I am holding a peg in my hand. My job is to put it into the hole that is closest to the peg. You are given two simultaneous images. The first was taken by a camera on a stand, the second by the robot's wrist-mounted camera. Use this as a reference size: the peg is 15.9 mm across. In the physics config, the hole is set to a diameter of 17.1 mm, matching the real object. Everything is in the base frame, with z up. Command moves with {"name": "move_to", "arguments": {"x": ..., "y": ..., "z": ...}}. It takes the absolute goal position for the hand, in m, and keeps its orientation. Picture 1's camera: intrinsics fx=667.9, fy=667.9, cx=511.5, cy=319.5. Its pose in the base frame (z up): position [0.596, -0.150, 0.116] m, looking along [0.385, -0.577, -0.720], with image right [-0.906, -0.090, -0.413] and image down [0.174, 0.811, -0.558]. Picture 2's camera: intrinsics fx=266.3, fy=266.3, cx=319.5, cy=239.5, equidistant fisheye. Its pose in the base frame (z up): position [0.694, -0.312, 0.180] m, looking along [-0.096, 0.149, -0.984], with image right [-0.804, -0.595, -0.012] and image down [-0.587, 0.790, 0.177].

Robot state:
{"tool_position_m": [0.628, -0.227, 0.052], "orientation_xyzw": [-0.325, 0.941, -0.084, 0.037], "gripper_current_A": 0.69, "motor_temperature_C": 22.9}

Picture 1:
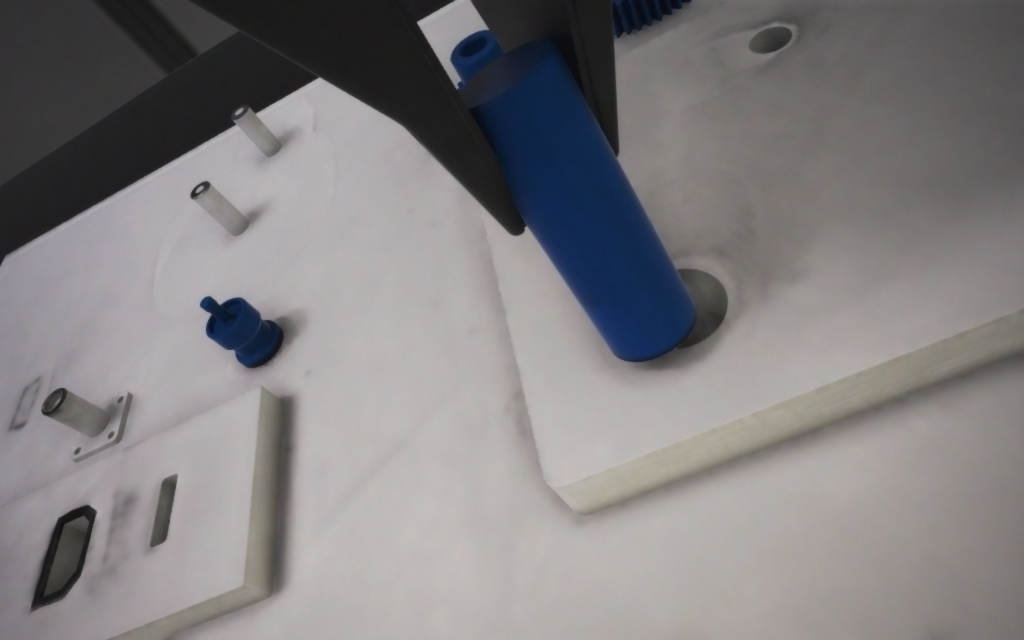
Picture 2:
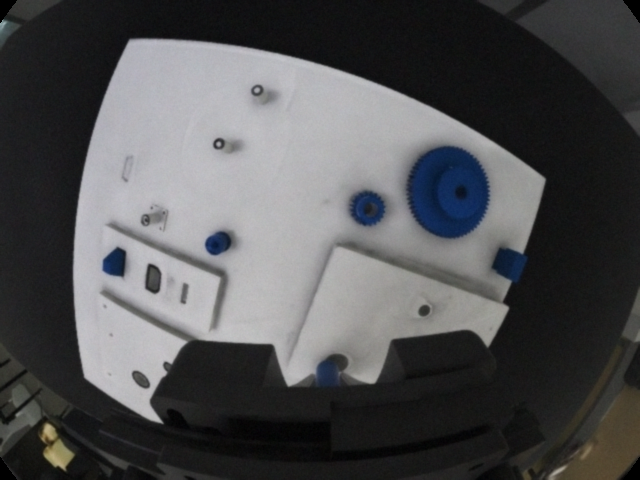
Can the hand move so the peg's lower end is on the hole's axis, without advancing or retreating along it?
{"name": "move_to", "arguments": {"x": 0.625, "y": -0.233, "z": 0.052}}
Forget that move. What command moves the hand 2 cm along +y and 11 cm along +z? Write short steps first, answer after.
Now at [0.628, -0.227, 0.052]
Move by [0.000, 0.020, 0.110]
x: 0.628 + 0.000 = 0.628
y: -0.227 + 0.020 = -0.207
z: 0.052 + 0.110 = 0.162
Final answer: {"name": "move_to", "arguments": {"x": 0.628, "y": -0.207, "z": 0.162}}
